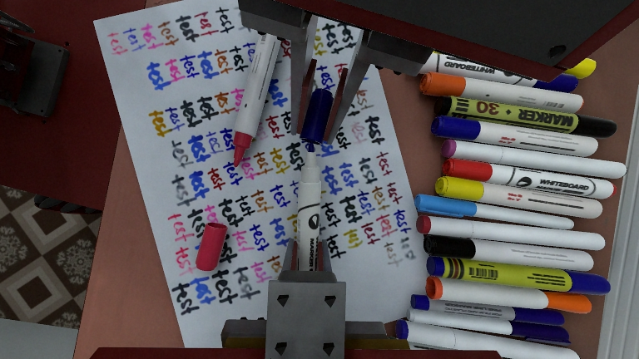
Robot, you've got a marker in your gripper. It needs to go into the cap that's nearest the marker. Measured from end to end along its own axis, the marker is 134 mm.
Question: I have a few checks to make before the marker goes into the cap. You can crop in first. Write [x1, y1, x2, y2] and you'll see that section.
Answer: [250, 100, 350, 200]
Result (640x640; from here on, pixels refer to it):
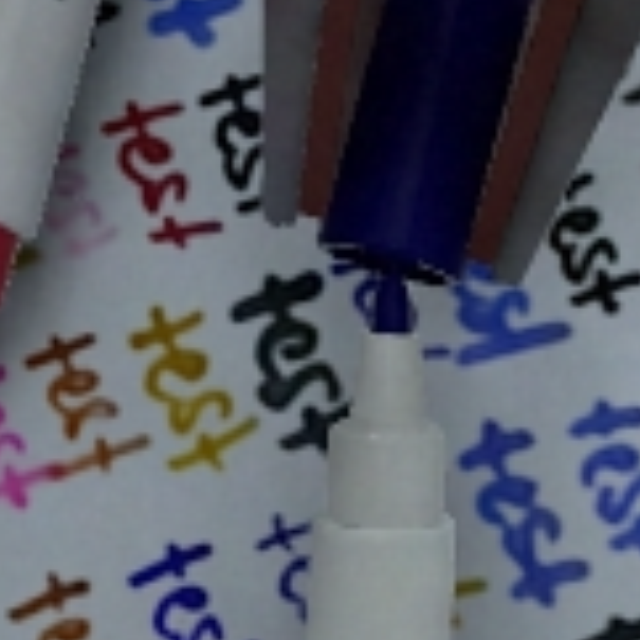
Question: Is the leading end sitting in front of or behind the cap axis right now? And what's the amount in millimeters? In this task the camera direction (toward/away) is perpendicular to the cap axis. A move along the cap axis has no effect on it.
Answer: Unclear from this view: probably between 12 mm in front and 3 mm behind. I'd look again from closer, or from another side.
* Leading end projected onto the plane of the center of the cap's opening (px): [394, 265]
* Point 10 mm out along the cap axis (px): [364, 356]
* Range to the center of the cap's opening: 16.7 cm
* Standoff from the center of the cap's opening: 0 mm
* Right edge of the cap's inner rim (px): [449, 282]
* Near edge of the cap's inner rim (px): [390, 255]
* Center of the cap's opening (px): [388, 265]
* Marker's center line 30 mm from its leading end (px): [382, 545]
